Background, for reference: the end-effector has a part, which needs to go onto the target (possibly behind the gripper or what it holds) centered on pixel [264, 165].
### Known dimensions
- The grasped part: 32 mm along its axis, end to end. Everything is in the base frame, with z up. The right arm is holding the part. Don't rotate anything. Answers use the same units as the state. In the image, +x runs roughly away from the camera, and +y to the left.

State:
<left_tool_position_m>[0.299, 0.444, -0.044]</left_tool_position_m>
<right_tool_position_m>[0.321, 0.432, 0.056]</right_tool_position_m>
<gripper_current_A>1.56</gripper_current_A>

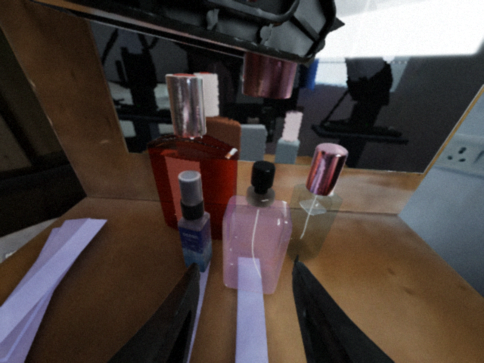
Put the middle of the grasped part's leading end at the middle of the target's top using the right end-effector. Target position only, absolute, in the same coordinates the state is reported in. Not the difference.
[0.321, 0.429, 0.025]
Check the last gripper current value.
1.56 A
